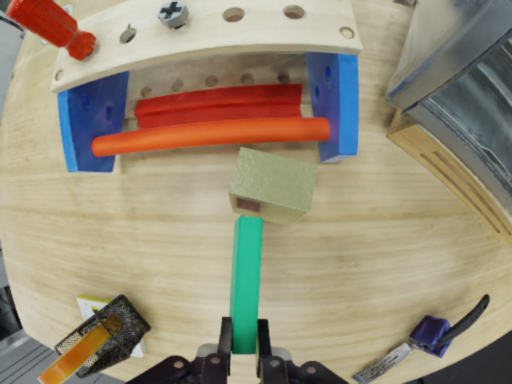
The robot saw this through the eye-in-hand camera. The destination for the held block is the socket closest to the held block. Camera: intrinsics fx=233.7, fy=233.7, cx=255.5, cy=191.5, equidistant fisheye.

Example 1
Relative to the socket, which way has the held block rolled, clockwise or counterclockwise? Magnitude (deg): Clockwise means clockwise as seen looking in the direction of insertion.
clockwise, 9°
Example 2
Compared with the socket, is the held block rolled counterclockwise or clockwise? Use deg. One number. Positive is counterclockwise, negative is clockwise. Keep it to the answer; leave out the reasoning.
-9
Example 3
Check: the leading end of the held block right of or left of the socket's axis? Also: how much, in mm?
right, 2.3 mm
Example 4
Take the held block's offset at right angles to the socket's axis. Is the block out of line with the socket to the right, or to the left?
right
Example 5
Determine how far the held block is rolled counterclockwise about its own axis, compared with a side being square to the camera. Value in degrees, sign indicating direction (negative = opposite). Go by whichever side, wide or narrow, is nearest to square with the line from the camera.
-9
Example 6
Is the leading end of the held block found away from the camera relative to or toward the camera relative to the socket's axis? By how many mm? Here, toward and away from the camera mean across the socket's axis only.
Unclear from this view: probably between 5.0 mm toward and 9.0 mm away. A closer look or another angle would help.
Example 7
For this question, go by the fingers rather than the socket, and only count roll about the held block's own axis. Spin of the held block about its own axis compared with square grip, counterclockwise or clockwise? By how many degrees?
clockwise, 8°
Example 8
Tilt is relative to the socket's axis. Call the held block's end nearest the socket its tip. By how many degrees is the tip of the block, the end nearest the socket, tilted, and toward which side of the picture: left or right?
10° to the left
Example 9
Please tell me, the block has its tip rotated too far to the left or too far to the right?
Too far to the left.
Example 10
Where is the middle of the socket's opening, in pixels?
(247, 205)
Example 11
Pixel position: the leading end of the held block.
(247, 219)
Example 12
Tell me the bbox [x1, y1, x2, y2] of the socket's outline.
[236, 197, 260, 212]
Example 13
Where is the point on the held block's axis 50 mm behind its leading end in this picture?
(243, 293)
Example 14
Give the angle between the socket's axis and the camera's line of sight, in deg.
78°
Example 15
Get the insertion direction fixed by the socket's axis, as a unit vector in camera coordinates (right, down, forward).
[0.23, -0.93, 0.28]
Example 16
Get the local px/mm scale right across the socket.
1.4
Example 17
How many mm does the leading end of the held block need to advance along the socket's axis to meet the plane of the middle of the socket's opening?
10.1 mm
